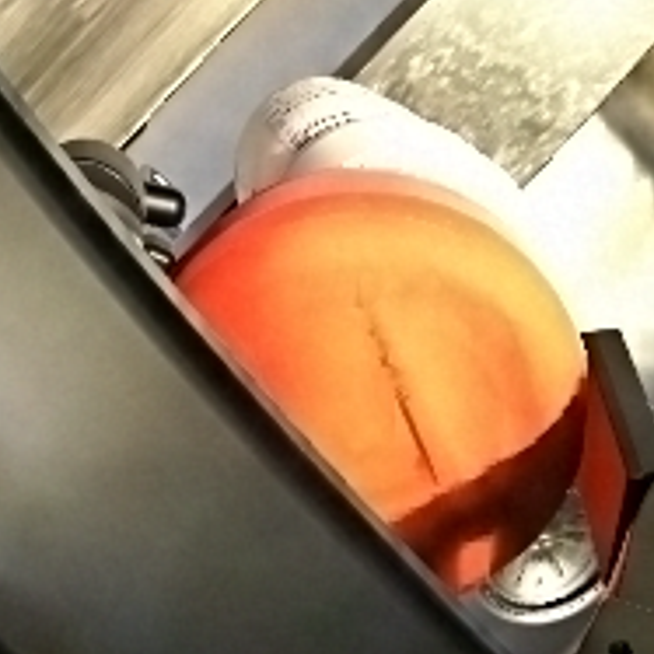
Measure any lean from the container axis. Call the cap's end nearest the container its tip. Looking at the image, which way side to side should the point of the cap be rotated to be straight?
Left
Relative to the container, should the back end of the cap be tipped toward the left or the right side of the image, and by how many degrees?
Toward the right side, 12.4 degrees
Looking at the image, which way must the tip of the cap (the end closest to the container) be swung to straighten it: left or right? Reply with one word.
left
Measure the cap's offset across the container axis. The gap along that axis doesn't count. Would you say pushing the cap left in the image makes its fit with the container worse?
Yes
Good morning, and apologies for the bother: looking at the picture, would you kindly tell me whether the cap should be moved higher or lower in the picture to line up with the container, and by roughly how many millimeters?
Lower, by 1 mm
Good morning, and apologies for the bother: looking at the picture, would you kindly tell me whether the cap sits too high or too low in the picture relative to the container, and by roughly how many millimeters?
Too high, by 1 mm
